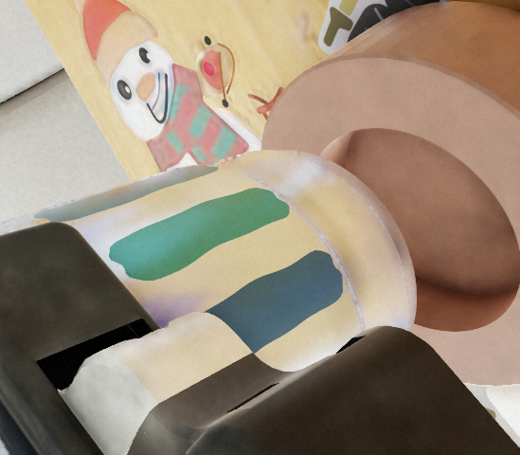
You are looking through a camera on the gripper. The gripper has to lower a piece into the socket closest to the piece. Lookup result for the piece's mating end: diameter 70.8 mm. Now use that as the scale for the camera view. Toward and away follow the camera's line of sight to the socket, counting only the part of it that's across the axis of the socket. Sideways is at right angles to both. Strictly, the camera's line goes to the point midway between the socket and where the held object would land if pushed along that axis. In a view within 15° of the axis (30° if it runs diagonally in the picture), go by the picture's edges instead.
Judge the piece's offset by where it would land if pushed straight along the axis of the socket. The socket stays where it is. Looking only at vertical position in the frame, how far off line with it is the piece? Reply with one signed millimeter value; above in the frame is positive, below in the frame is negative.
+12 mm

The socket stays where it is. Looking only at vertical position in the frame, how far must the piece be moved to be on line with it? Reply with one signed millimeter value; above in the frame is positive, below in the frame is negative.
-12 mm

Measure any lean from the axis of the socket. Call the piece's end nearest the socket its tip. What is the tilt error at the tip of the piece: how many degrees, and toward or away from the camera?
14° away from the camera

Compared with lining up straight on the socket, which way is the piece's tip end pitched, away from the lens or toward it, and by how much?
Away from the lens, 14°

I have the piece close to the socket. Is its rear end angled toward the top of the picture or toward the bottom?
Top
